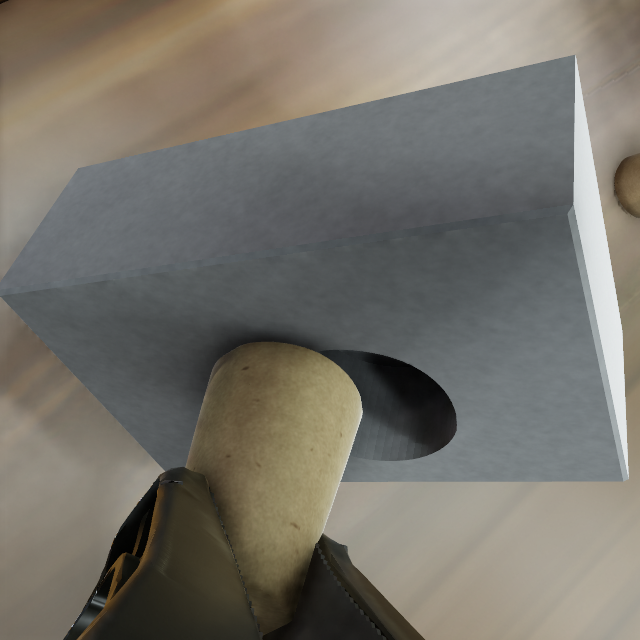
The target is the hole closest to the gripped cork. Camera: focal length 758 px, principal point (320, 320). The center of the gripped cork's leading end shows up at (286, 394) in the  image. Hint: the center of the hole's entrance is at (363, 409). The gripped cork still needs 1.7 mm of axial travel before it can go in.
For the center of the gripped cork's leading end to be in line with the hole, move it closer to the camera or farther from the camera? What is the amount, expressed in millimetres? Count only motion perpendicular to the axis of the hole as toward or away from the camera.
1 mm farther

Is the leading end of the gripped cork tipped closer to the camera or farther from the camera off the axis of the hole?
Farther

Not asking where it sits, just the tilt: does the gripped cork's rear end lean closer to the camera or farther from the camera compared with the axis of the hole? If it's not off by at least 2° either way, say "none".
Closer

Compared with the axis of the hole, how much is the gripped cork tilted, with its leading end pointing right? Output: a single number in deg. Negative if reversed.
-0.4

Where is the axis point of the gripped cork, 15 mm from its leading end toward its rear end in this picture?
(258, 486)

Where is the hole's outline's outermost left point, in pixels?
(272, 385)

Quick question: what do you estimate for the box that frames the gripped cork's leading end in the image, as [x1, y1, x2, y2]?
[212, 340, 362, 442]

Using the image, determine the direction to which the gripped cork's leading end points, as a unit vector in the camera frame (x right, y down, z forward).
[0.20, -0.69, 0.69]

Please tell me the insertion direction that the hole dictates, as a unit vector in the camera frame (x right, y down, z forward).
[0.22, -0.74, 0.63]

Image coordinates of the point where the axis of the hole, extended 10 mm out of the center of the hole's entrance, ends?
(349, 472)

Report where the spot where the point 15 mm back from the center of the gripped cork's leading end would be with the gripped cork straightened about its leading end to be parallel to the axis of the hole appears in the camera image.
(257, 491)

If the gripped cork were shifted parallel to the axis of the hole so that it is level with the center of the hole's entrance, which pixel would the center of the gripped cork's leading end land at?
(289, 384)
